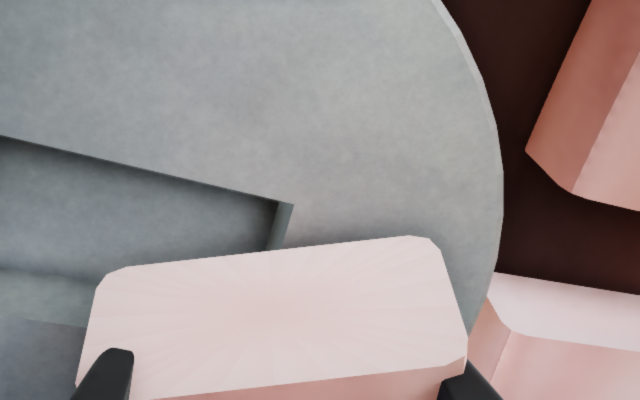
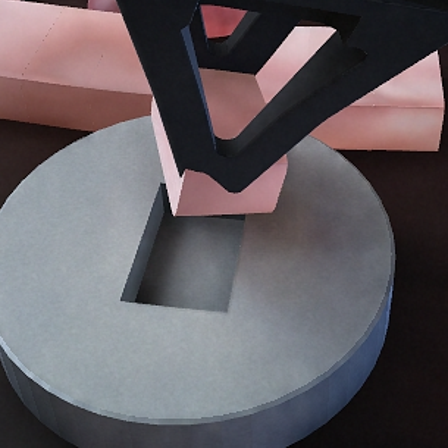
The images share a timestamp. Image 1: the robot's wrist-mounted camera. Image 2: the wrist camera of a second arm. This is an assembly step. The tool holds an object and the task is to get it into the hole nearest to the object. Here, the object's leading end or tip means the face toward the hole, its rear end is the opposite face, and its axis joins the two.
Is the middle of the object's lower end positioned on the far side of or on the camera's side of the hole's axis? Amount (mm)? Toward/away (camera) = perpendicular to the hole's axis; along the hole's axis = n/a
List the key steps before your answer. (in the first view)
The first view: leading end at [281, 320], hole at [121, 253]
The second view: leading end at [207, 163], hole at [190, 243]
Let g be the gap along the axis, d the offset away from the first view's camera, and s the offset to the right in the first view
s ≈ 20.8 mm
In the first view it looks 3.2 mm out along the axis: 0.51 g + 0.84 d - 0.18 s = 3.2
In the second view it looks 20.1 mm out along the axis: 0.67 g - 0.1 d + 0.74 s = 20.1
Solving: g = 7.6 mm, d = 3.7 mm
=> Far side, 3.7 mm

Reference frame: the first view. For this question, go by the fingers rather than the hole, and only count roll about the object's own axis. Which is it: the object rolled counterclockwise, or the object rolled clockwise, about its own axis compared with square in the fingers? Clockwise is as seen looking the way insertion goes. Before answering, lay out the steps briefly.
Across its leading end, its midline runs from [132, 339] to [429, 301]
Square in the fingers, that would run from [127, 322] to [427, 317]
So it's rolled about 9° counterclockwise
=> Counterclockwise

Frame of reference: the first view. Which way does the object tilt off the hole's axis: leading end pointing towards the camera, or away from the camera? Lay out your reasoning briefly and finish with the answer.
Leading end at [281, 320]
10 mm back along its center line: [284, 385]
If it were straight, that would be at [285, 370]
The difference has a component of 15.8 px away from the camera
At about 7.03 px/mm, that's 15.8 / 7.03 = 2.2 mm
Its rear end leans asin(2.2 / 10) = 13° that way, so its leading end points towards the camera
=> Towards

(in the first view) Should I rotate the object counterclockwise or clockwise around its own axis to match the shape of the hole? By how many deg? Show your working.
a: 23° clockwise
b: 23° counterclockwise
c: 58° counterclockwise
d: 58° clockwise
Across its leading end, its midline runs from [132, 339] to [429, 301]
Matched to the hole, that would run from [128, 297] to [418, 340]
So it's rolled about 23° counterclockwise
=> a

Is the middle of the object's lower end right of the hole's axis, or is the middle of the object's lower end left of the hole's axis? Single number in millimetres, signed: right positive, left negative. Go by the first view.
20.8

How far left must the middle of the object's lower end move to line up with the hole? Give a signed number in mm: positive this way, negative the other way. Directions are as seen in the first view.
20.8

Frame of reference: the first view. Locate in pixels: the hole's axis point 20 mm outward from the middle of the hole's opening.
[94, 348]

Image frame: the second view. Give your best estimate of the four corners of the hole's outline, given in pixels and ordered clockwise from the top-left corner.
[157, 182], [253, 191], [226, 313], [119, 301]

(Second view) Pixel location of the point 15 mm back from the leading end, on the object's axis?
[218, 120]

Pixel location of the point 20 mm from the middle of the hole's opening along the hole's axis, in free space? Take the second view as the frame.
[184, 187]

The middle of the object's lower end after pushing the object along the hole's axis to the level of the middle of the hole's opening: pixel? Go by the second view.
[208, 184]

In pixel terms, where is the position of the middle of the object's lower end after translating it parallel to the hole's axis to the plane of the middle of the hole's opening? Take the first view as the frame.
[278, 287]

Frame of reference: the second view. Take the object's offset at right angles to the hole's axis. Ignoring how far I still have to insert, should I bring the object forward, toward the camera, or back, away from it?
I should bring it forward.

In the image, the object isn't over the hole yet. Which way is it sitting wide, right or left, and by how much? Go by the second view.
Right, 6.0 mm
